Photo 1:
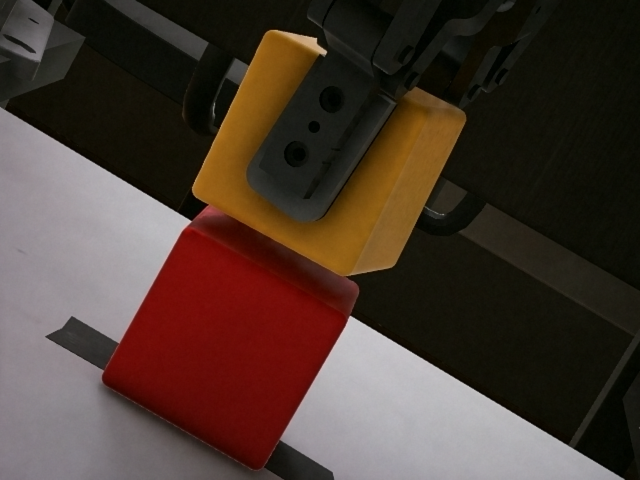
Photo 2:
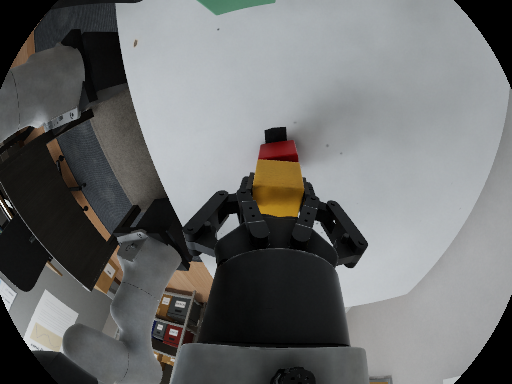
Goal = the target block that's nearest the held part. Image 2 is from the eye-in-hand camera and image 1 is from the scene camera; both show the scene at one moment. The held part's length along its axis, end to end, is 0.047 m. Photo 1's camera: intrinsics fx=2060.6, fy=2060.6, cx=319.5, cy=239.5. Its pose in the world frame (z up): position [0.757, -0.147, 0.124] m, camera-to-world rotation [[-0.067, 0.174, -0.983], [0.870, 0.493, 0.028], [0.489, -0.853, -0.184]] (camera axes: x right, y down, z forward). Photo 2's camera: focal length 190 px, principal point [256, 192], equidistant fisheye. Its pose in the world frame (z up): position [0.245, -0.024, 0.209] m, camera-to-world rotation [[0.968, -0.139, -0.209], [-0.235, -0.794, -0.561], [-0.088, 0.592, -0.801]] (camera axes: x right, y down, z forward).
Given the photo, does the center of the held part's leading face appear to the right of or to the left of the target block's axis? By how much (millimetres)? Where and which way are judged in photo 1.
Right, 0.6 mm

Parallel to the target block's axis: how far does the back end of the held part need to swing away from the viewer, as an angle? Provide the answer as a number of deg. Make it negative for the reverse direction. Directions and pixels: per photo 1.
-1

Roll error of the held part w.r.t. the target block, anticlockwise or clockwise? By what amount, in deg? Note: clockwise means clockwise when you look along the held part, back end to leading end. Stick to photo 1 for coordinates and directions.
Clockwise, 13 degrees

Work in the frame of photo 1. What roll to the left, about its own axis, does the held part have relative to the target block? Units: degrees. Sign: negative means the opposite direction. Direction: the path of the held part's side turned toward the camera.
13

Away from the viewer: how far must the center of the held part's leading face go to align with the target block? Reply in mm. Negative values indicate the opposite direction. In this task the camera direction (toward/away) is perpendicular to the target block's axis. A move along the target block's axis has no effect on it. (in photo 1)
-3.9

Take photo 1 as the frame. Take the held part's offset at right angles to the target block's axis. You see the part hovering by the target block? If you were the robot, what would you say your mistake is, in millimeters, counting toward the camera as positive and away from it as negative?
-3.9 mm

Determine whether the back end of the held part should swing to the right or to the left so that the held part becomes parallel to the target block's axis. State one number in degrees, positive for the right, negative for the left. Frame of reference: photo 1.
4

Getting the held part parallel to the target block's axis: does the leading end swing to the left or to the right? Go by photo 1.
Left
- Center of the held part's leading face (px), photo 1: [293, 233]
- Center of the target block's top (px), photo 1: [277, 256]
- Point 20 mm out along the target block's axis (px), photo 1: [315, 190]
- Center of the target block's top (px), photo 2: [280, 174]
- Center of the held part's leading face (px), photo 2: [277, 177]
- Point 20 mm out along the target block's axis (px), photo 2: [280, 183]
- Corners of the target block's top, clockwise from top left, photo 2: [257, 159], [297, 154], [301, 188], [264, 192]
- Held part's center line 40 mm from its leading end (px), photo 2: [276, 201]
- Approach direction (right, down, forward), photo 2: [0.09, -0.59, 0.80]
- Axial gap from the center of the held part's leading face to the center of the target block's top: 6.5 mm
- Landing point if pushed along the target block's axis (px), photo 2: [276, 174]
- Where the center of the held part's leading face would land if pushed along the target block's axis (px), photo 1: [281, 254]
